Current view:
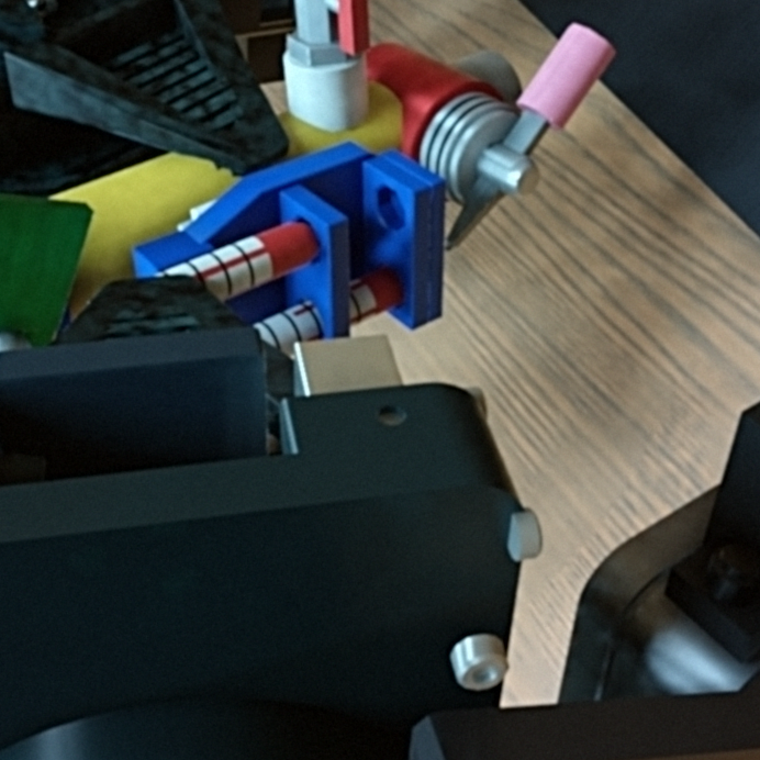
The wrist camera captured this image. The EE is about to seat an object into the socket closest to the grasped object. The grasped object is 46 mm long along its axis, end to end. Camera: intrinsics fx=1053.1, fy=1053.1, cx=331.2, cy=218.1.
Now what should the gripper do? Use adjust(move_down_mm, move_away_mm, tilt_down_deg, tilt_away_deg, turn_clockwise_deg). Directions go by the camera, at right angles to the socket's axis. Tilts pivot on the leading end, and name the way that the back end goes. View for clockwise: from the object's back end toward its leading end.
adjust(0.2, 3.0, 0, 3, 0)
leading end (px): [309, 239]
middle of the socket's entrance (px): [306, 241]
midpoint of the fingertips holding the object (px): [152, 300]
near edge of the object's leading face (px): [318, 235]
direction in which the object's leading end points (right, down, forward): [0.79, -0.32, 0.52]
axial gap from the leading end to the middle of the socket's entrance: 0.7 mm
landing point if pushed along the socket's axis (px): [312, 238]
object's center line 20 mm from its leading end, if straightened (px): [221, 274]
